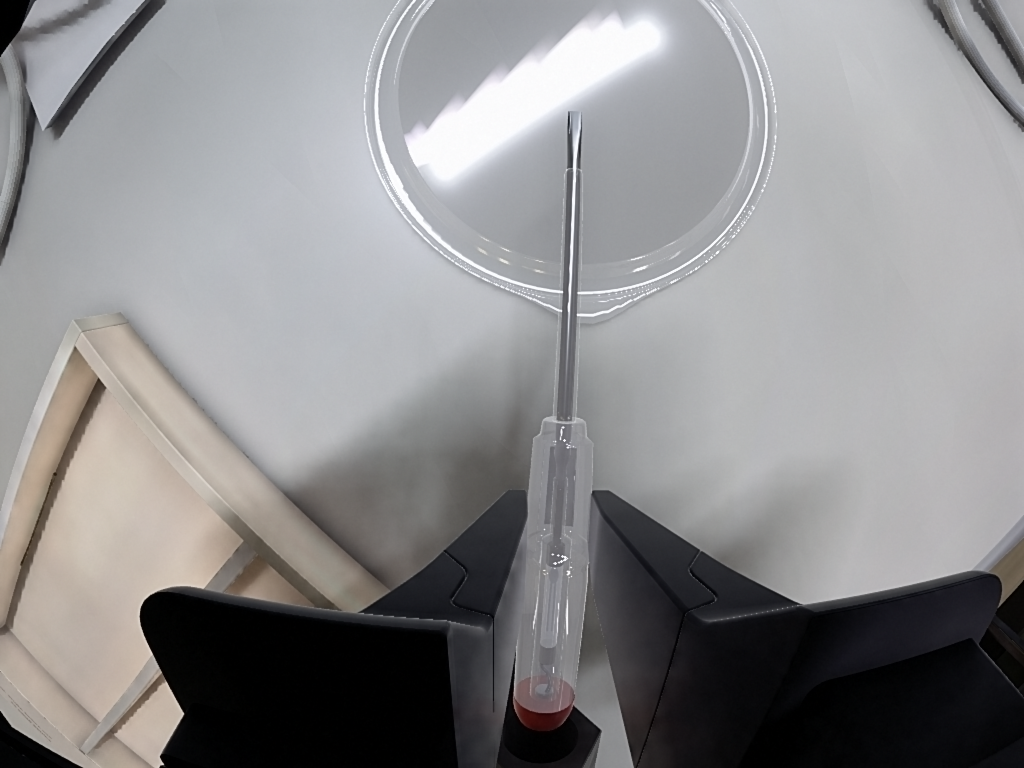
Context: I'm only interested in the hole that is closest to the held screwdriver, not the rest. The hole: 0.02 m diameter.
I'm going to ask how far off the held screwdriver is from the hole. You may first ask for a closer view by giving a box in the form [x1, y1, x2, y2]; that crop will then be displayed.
[440, 518, 690, 768]
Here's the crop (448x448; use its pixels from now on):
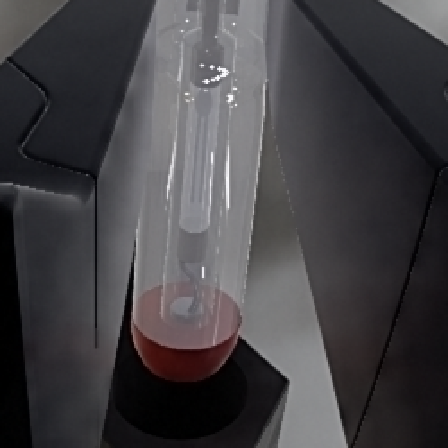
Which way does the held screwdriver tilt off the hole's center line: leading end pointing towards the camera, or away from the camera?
Towards
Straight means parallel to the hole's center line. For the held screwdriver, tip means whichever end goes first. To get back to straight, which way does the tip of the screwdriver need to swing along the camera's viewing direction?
Away from the camera
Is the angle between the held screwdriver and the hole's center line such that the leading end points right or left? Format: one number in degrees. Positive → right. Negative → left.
-1
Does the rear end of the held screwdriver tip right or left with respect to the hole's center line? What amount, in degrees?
Right, 1 deg
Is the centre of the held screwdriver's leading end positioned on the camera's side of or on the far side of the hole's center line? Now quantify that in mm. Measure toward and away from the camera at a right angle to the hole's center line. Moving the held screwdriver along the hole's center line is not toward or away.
0 mm
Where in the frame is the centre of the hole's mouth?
(179, 387)
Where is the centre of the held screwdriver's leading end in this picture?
(182, 357)
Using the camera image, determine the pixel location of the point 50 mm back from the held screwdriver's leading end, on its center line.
(207, 53)
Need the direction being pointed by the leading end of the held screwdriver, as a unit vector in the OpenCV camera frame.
[-0.04, 0.99, 0.13]
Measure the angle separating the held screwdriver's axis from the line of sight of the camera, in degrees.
46 deg
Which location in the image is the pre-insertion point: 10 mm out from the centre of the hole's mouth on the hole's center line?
(182, 345)
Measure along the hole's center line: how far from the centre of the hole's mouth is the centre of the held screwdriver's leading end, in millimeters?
7 mm
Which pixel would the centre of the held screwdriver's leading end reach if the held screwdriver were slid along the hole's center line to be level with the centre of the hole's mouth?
(180, 385)
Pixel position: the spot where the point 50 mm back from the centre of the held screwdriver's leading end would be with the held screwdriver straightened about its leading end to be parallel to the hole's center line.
(201, 72)
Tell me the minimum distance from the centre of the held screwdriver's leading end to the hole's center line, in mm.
0 mm
